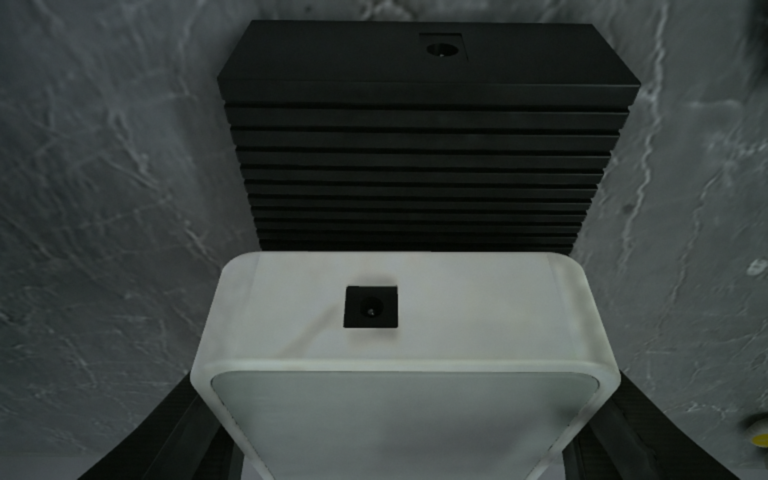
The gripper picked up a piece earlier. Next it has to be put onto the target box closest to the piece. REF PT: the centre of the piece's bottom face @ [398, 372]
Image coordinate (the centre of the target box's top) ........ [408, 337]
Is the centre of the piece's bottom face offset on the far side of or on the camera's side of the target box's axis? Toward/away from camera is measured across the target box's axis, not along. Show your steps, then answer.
Leading end at [398, 372], target box at [408, 337]
Gap along the axis ≈ 6.2 mm
Pushed straight on, it lands at [398, 351]
Its miss has a component of 14.3 px away from the camera
Scale that way ≈ 2.08 px/mm
Offset = 14.3 / 2.08 = 6.9 mm
=> Far side

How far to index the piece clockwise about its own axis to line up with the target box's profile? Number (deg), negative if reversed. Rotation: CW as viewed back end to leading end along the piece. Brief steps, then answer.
Across its leading end, its midline runs from [267, 371] to [530, 373]
Matched to the target box, that would run from [267, 370] to [529, 373]
So it's rolled about 1° counterclockwise
=> 1

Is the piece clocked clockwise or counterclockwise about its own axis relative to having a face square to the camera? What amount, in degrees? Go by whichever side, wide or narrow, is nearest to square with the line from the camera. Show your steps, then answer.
Across its leading end, its midline runs from [267, 371] to [530, 373]
Square to the camera, that would run from [268, 372] to [530, 371]
So it's rolled about 1° clockwise
=> Clockwise, 1 degree

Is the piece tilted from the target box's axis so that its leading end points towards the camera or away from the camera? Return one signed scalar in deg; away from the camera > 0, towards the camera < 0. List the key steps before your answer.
Leading end at [398, 372]
20 mm back along its center line: [399, 452]
If it were straight, that would be at [399, 450]
The difference has a component of 2.6 px away from the camera
At about 1.69 px/mm, that's 2.6 / 1.69 = 1.5 mm
Its back end leans asin(1.5 / 20) = 4° that way, so its leading end points towards the camera
=> -4
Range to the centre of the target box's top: 12.4 cm
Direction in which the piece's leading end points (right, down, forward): [0.01, -0.75, 0.66]
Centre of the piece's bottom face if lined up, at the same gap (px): [409, 358]
